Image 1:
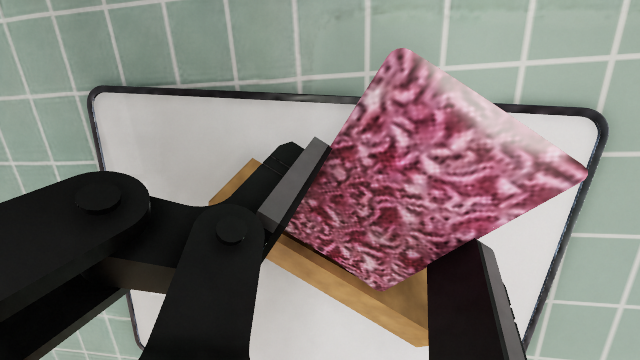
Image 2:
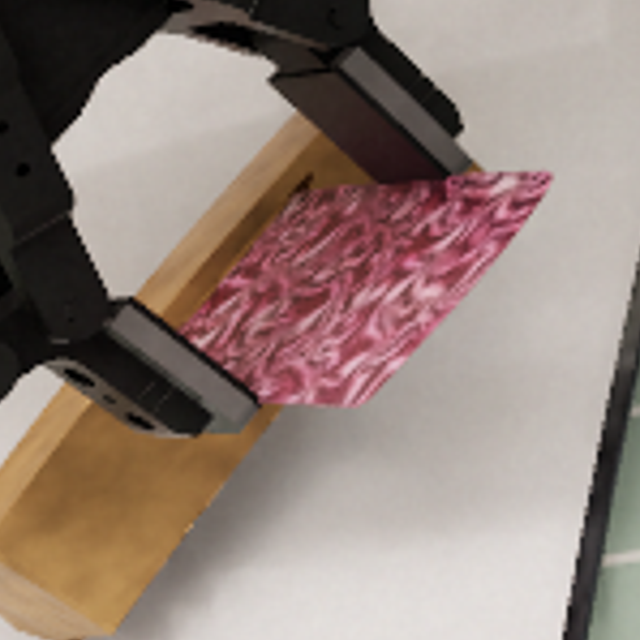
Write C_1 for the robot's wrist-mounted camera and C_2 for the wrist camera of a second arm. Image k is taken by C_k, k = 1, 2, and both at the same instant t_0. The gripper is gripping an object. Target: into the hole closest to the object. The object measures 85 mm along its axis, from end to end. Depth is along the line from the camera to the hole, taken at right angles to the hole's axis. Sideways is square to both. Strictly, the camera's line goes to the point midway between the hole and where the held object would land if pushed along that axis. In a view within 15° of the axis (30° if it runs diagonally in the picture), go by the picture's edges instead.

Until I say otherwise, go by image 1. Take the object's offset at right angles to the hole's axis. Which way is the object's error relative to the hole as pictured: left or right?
Right

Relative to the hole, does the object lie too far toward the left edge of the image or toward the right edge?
It lies too far toward the right edge.

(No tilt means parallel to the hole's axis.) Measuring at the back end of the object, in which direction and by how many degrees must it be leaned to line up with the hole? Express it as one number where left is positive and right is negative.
+5.2°

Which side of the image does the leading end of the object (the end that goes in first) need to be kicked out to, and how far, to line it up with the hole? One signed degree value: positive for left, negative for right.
-5.2°

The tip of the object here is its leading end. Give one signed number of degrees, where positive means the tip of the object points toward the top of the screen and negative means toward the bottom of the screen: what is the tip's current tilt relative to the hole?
-4.2

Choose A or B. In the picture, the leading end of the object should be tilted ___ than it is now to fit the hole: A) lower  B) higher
B

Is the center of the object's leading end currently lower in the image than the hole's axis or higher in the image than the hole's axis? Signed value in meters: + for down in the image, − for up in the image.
0.0048

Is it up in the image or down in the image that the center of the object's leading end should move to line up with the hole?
Up
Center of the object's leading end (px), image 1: (330, 259)
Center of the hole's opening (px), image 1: (318, 250)
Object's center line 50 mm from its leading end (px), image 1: (399, 196)
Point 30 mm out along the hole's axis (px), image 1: (344, 220)
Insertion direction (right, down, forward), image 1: [-0.34, 0.59, 0.73]
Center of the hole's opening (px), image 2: (227, 281)
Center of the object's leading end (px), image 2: (206, 295)
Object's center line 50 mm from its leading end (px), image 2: (349, 290)
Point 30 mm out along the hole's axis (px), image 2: (305, 261)
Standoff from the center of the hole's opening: 0.0029 m
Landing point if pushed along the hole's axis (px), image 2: (199, 297)
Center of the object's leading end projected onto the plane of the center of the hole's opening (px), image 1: (327, 261)

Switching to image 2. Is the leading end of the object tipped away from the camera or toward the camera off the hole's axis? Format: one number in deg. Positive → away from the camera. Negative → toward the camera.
-1.3

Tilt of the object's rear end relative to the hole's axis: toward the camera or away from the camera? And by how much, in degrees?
Away, 1.3°
